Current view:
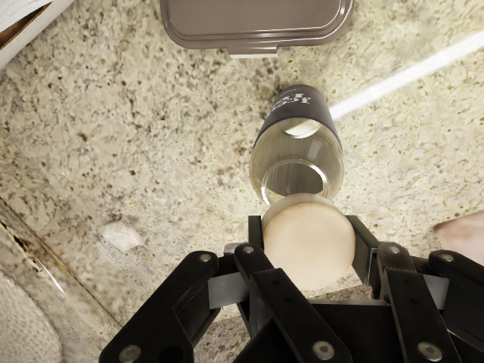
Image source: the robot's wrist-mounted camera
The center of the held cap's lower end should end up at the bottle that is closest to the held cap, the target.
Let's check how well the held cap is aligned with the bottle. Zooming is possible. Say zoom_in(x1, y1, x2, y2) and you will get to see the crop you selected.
zoom_in(210, 150, 400, 340)
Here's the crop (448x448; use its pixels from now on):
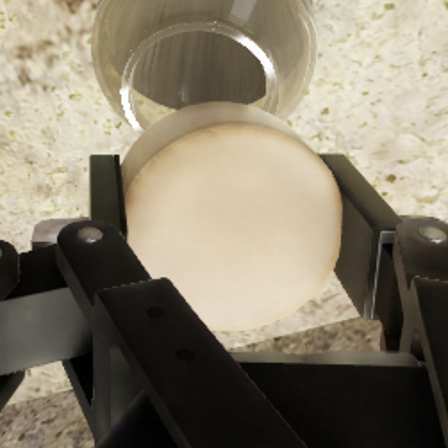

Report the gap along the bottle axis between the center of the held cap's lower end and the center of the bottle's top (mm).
19.1 mm

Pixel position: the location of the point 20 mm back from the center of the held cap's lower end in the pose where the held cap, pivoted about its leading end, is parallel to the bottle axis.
[213, 249]

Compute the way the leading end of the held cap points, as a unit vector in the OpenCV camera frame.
[0.02, -0.22, 0.97]

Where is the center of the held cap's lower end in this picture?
[214, 195]

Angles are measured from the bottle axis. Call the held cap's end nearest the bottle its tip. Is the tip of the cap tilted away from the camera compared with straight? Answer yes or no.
yes

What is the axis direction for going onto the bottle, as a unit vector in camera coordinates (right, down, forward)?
[0.19, -0.44, 0.88]

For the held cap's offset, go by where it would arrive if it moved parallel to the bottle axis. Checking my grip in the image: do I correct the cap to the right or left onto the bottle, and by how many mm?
Left, 5.0 mm

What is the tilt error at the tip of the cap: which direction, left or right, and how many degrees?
Left, 10°

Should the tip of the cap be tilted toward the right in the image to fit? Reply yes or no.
yes

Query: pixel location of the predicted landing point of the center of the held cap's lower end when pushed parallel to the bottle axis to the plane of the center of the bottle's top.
[214, 154]

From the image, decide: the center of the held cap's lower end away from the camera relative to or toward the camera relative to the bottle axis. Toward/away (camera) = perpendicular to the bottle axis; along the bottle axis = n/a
Away

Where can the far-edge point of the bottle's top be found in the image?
[195, 161]

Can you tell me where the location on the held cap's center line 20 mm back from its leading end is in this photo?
[231, 232]
